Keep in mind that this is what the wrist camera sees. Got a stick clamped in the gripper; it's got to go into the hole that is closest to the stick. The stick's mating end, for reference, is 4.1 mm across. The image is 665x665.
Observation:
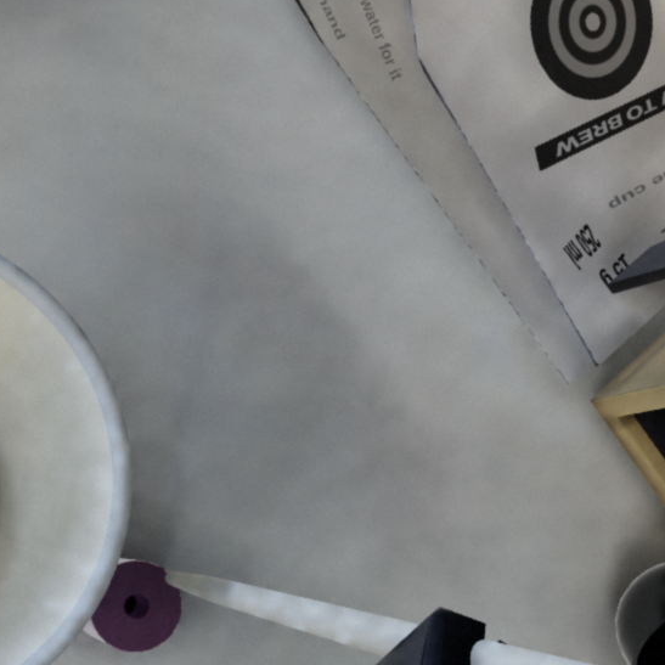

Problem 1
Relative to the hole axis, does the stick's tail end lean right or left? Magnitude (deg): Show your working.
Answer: Leading end at (171, 577)
50 mm back along its center line: (219, 591)
If it were straight, that would be at (221, 585)
The difference has a component of 1.7 px left
At about 4.8 px/mm, that's 1.7 / 4.8 = 0.4 mm
Its tail end leans asin(0.4 / 50) = 0° that way
Answer: 0 degrees
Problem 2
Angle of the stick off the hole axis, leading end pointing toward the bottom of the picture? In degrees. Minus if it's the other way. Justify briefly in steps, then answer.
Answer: Leading end at (171, 577)
50 mm back along its center line: (219, 591)
If it were straight, that would be at (221, 585)
The difference has a component of 5.6 px toward the bottom of the picture
At about 4.9 px/mm, that's 5.6 / 4.9 = 1.1 mm
Its tail end leans asin(1.1 / 50) = 1° that way, so its leading end points toward the top of the picture
Answer: -1
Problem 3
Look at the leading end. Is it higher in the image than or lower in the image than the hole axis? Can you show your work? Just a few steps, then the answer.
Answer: Leading end at (171, 577), hole at (136, 606)
Gap along the axis ≈ 6.3 mm
Pushed straight in, it lands at (166, 577)
Its miss has a component of 28.8 px toward the top of the picture
Scale that way ≈ 4.07 px/mm
Offset = 28.8 / 4.07 = 7.1 mm
Answer: Higher
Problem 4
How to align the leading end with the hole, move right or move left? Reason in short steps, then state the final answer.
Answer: Leading end at (171, 577), hole at (136, 606)
Gap along the axis ≈ 6.3 mm
Pushed straight in, it lands at (166, 577)
Its miss has a component of 29.3 px right
Scale that way ≈ 4.07 px/mm
Offset = 29.3 / 4.07 = 7.2 mm
Answer: Left
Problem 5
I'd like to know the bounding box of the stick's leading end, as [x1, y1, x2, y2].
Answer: [164, 571, 178, 584]
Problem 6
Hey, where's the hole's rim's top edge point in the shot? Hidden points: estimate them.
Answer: (136, 593)
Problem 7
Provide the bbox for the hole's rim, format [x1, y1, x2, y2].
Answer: [124, 593, 149, 618]
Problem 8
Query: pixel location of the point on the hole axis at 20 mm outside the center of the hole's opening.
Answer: (152, 610)
